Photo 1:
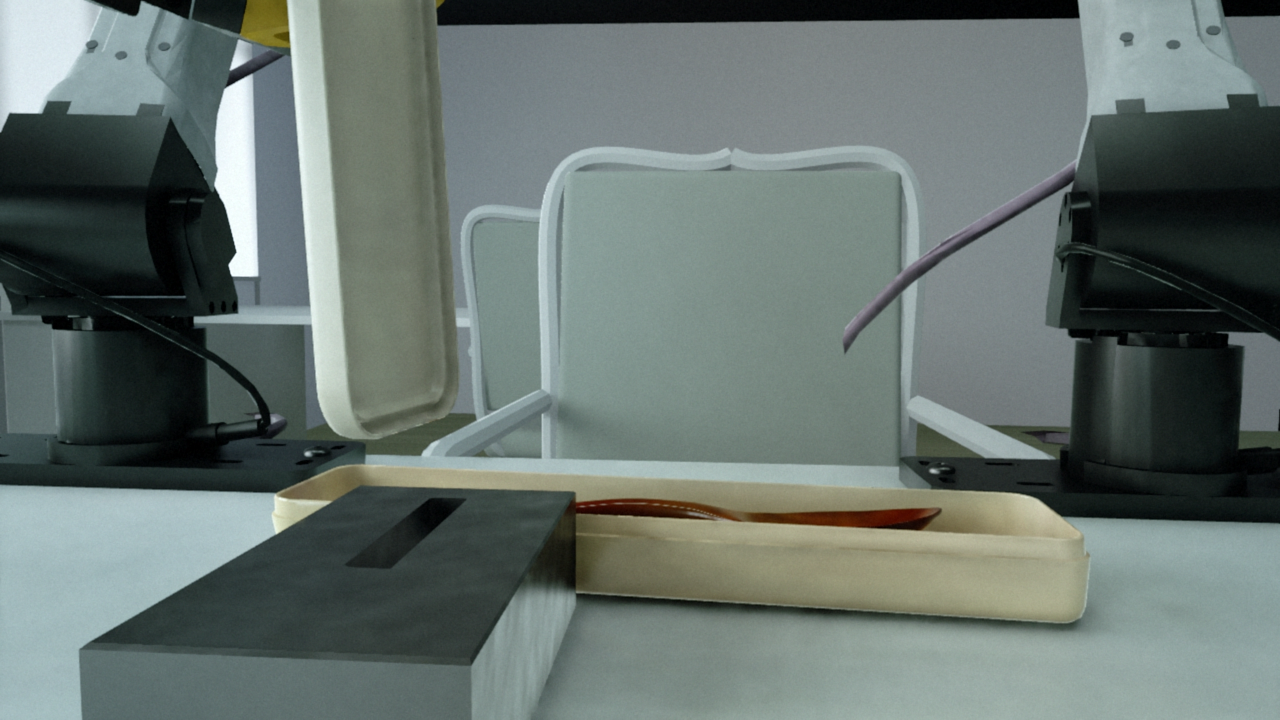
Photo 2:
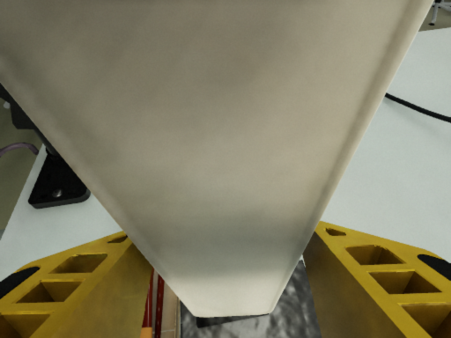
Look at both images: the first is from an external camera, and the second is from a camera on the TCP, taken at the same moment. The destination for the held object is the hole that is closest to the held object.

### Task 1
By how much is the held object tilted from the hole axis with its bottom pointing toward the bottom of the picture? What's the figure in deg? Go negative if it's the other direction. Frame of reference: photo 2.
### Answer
-4
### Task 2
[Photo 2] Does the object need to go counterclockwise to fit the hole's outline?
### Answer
Yes
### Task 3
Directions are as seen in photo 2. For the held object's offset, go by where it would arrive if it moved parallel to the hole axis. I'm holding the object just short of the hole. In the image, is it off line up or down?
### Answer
down
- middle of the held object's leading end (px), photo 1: [400, 427]
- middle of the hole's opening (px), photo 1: [413, 527]
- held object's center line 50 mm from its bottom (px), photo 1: [385, 208]
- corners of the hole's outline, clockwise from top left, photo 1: [341, 567], [431, 497], [468, 498], [390, 568]
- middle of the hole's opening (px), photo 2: [232, 314]
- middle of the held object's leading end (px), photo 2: [232, 310]
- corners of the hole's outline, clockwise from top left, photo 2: [195, 314], [266, 300], [270, 314], [196, 328]
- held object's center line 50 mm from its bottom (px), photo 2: [230, 293]
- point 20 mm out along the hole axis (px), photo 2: [231, 307]
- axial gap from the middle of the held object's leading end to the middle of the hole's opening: 23 mm
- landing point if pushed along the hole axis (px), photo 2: [233, 318]
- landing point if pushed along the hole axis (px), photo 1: [401, 527]
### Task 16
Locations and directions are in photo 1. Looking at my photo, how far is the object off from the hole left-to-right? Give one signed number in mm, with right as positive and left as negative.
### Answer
-3 mm
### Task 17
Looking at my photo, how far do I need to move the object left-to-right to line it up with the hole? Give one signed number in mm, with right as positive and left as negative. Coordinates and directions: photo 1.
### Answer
+3 mm
